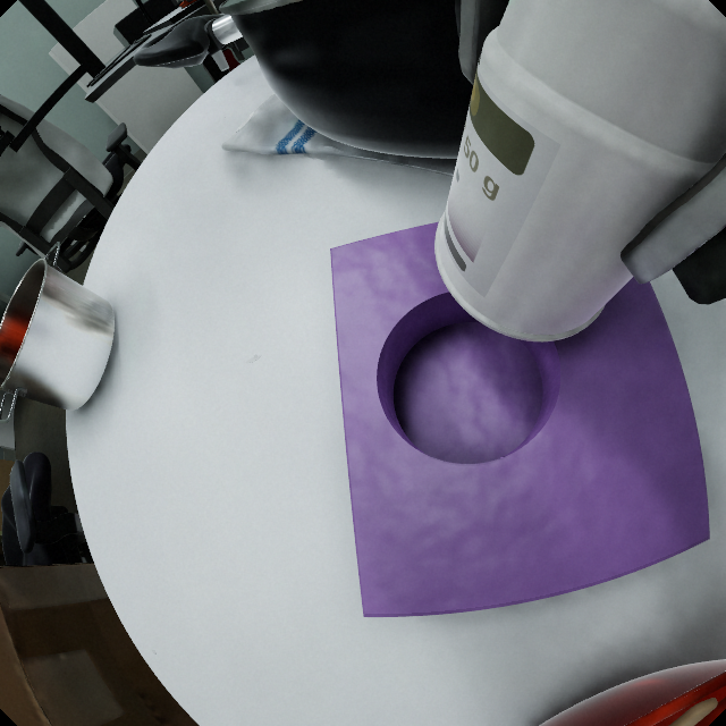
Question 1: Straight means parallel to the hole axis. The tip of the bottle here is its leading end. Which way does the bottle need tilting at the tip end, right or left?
Right

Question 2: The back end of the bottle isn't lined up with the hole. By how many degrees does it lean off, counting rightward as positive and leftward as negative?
+10°

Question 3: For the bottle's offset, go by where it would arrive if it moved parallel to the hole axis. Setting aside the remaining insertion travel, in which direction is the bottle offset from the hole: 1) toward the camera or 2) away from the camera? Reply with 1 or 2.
2

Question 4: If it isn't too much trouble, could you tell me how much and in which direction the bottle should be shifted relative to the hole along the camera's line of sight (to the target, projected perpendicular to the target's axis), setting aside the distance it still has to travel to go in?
28.5 mm toward the camera

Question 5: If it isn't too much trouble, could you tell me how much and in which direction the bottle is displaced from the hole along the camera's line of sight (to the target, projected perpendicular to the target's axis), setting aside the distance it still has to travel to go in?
28.5 mm away from the camera

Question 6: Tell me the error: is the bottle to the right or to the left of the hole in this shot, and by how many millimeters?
To the right, 9.5 millimeters

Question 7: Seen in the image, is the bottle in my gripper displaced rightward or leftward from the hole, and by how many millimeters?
Rightward, 9.5 mm

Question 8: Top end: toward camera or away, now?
toward
